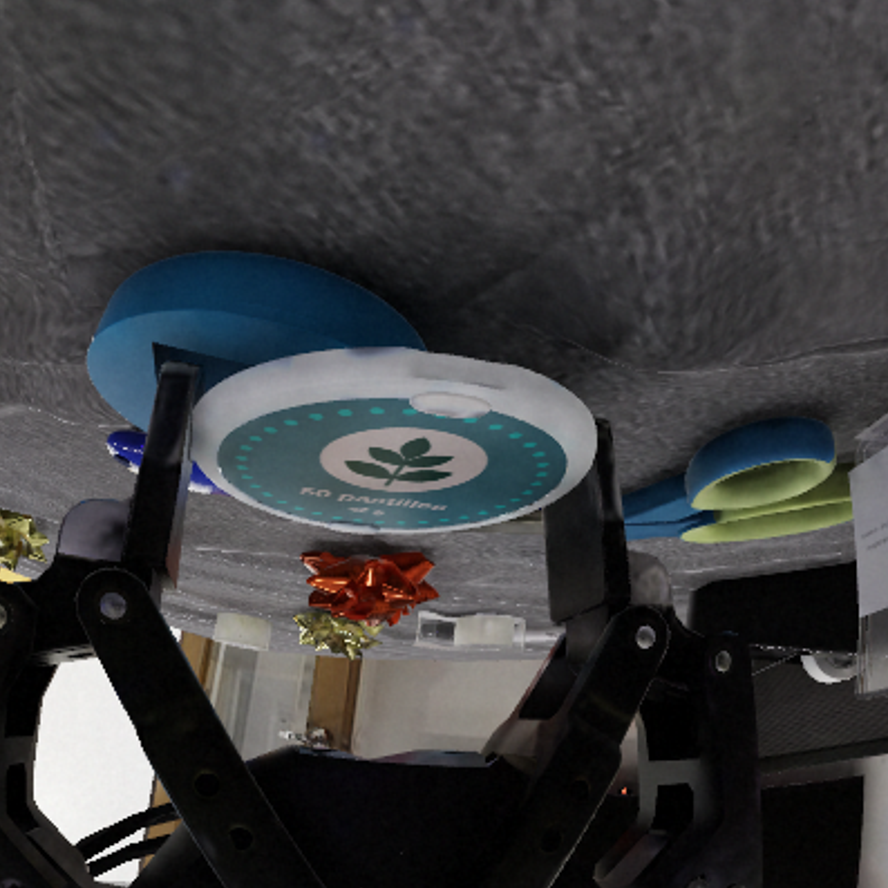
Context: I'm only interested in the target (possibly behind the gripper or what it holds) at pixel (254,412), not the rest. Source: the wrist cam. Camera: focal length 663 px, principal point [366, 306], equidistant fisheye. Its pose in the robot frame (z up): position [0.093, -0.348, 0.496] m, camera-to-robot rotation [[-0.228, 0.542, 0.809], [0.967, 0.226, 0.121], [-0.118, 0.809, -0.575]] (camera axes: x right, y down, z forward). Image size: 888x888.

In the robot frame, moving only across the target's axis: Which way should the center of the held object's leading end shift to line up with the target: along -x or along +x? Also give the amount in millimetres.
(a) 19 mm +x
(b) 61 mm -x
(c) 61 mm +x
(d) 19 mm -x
a

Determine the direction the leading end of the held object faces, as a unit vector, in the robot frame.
[0.03, -0.07, -1.00]

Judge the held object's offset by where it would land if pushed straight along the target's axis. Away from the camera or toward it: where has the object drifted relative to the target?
Toward it

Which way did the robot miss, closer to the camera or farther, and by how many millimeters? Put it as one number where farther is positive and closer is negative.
-16 mm

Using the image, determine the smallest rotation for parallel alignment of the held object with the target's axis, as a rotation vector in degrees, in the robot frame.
[4, 2, 0]

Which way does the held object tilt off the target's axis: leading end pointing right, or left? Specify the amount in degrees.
left, 4.3°

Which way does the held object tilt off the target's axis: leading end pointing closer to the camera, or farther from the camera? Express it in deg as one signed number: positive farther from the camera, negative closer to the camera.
+1.2

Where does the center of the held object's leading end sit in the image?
[392, 453]

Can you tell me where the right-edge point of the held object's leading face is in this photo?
[578, 465]

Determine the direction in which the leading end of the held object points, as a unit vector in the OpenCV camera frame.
[0.04, -0.81, 0.59]

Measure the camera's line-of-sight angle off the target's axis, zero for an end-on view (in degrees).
65.7°

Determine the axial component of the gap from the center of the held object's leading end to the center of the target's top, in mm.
11 mm

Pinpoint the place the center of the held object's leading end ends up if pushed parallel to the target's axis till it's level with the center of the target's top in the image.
[397, 404]
